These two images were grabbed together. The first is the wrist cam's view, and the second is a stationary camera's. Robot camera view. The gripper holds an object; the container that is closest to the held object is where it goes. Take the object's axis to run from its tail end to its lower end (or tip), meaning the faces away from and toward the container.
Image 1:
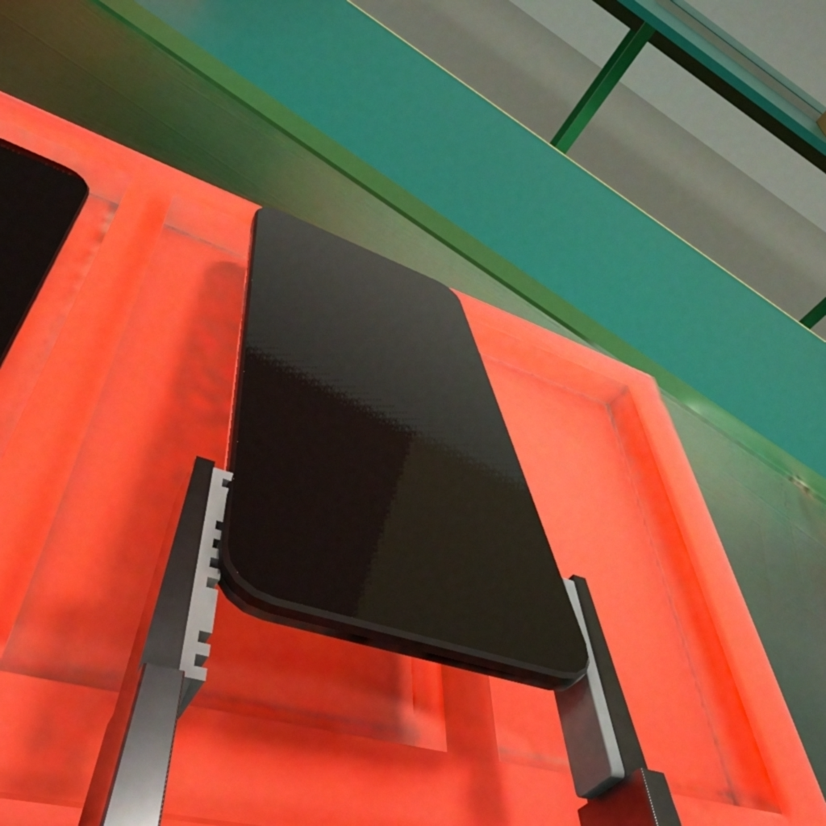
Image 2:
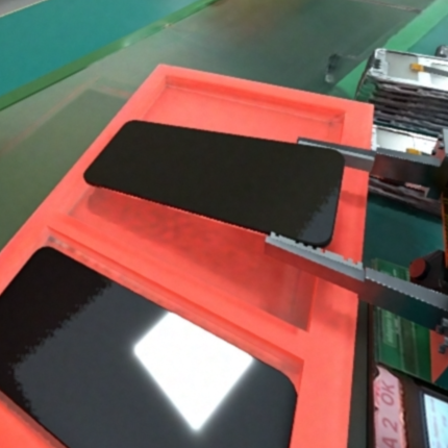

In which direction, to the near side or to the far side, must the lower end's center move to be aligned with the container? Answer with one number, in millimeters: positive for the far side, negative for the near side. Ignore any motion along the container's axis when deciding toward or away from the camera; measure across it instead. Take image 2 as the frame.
-15.6
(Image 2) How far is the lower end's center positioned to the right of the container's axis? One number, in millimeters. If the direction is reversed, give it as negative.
+9.8
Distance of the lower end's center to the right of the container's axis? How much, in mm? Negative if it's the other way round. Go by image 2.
+9.8
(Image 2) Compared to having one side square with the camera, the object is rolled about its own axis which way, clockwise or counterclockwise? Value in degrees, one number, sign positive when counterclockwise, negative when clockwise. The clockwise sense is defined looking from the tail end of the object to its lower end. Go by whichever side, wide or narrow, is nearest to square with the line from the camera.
-29
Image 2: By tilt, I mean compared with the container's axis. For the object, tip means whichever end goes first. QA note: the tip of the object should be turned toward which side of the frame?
Left
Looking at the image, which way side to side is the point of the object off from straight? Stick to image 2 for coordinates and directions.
Right
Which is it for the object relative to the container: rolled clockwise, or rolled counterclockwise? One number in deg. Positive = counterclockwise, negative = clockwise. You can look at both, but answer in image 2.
0
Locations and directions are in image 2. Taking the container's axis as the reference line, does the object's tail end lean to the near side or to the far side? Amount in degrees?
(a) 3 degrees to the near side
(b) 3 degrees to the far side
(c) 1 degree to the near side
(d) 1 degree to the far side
b
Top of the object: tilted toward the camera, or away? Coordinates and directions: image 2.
Away
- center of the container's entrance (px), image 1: (280, 415)
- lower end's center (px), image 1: (374, 398)
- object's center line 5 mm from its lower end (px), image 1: (382, 383)
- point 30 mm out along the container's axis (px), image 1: (328, 338)
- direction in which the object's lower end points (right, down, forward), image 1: [-0.47, 0.75, 0.46]
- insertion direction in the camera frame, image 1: [-0.50, 0.64, 0.58]
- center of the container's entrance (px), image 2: (187, 207)
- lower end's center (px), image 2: (202, 172)
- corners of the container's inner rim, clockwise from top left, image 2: (118, 135), (333, 204), (308, 333), (54, 210)
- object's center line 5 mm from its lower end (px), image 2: (201, 166)
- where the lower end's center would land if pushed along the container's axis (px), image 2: (201, 190)
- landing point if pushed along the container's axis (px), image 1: (340, 446)
